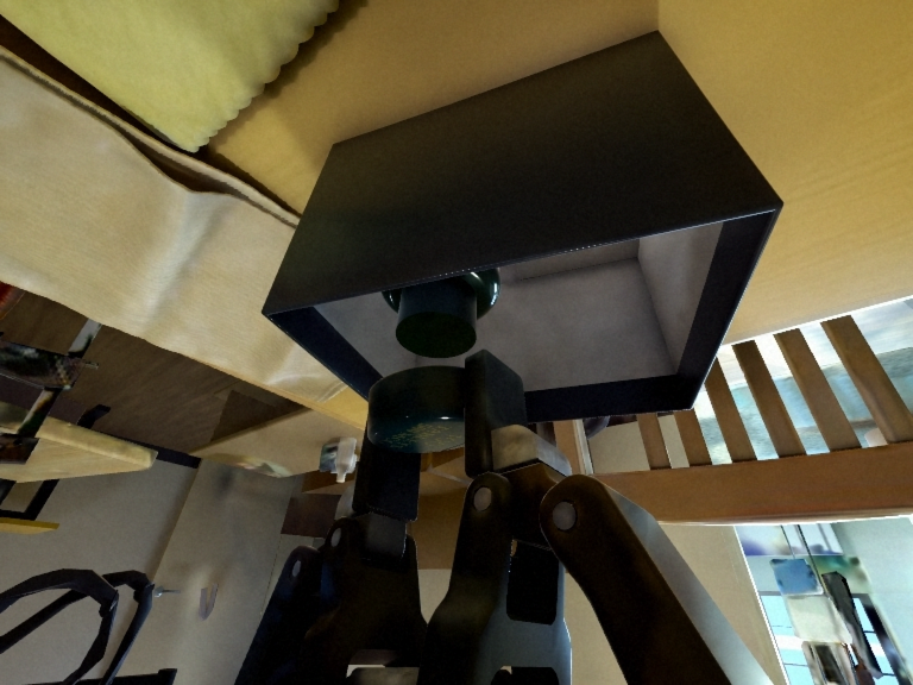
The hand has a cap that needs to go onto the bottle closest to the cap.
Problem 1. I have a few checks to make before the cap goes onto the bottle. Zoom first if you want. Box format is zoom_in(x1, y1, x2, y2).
zoom_in(290, 230, 540, 480)
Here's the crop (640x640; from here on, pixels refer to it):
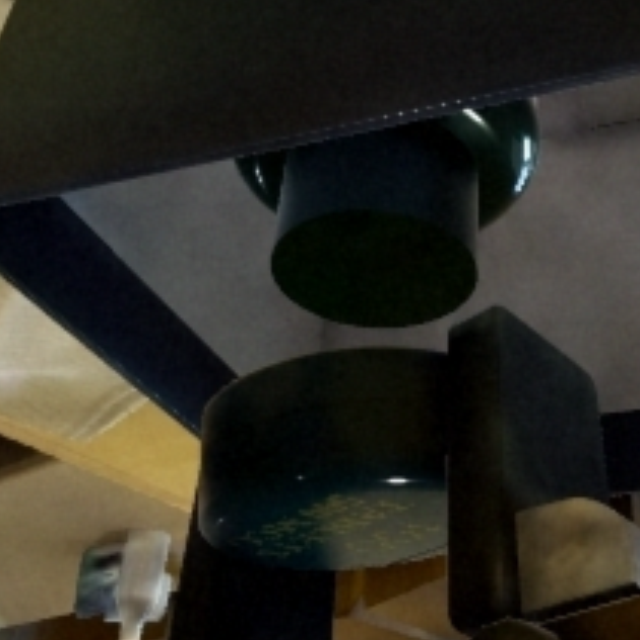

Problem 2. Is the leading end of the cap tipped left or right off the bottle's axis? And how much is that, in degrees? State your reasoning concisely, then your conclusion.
Leading end at x=357, y=412
10 mm back along its center line: x=363, y=487
If it were straight, that would be at x=351, y=485
The difference has a component of 12.2 px right
At about 8.12 px/mm, that's 12.2 / 8.12 = 1.5 mm
Its rear end leans asin(1.5 / 10) = 9° that way, so its leading end points left
Final answer: Left, 9 degrees

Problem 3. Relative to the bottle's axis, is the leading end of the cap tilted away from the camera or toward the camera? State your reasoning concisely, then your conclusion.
Leading end at x=357, y=412
10 mm back along its center line: x=363, y=487
If it were straight, that would be at x=351, y=485
The difference has a component of 2.0 px away from the camera
At about 3.1 px/mm, that's 2.0 / 3.1 = 0.6 mm
Its rear end leans asin(0.6 / 10) = 3° that way, so its leading end points toward the camera
Final answer: Toward

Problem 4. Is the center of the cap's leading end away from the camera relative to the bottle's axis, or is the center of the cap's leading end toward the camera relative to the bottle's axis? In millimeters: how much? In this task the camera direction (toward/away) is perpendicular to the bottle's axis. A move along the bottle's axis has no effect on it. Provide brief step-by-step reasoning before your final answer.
Leading end at x=357, y=412, bottle at x=374, y=274
Gap along the axis ≈ 25.4 mm
Pushed straight on, it lands at x=371, y=253
Its miss has a component of 20.8 px toward the camera
Scale that way ≈ 3.94 px/mm
Offset = 20.8 / 3.94 = 5.3 mm
Final answer: Toward, 5.3 mm
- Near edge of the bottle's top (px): x=379, y=209
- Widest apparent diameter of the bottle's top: 209 px
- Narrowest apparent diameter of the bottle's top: 118 px
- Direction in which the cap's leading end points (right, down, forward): [-0.11, -0.86, 0.49]
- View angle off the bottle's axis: 55 degrees
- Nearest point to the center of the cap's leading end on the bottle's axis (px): x=361, y=430
